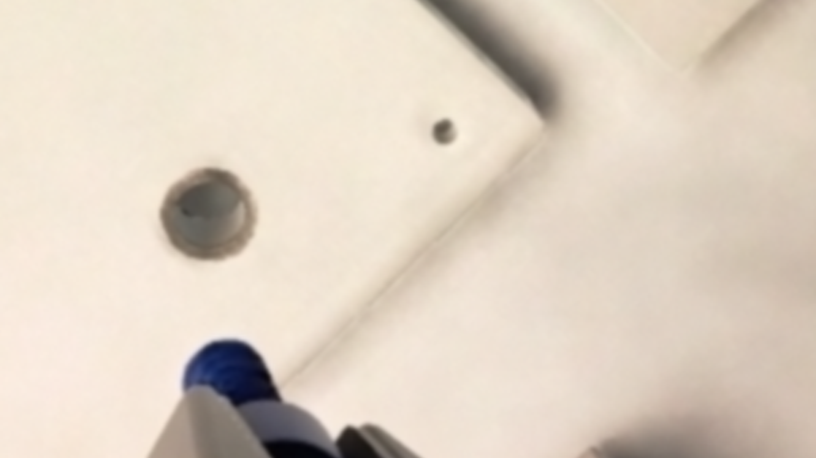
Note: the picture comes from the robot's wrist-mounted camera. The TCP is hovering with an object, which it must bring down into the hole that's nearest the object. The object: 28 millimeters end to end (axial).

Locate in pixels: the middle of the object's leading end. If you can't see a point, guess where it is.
[223, 378]
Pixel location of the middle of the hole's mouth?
[209, 215]
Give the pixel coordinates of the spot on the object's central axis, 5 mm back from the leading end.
[232, 399]
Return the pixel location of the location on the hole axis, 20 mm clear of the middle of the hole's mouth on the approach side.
[215, 283]
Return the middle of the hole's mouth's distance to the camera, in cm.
21.1 cm
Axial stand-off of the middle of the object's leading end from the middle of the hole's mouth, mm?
59 mm
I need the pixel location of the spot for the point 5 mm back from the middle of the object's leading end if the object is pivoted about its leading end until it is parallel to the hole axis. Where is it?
[226, 406]
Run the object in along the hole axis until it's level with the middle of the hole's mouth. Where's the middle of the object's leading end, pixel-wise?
[203, 147]
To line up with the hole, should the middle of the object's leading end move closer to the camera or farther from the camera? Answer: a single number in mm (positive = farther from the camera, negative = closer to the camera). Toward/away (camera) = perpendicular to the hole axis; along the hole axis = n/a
10
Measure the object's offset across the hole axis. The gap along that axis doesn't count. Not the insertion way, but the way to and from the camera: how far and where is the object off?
10 mm too close to the camera
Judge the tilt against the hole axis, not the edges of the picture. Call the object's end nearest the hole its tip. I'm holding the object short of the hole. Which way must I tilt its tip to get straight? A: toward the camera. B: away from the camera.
A
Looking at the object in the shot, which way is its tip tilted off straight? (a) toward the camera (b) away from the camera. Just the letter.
b
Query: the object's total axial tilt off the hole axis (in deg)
10°
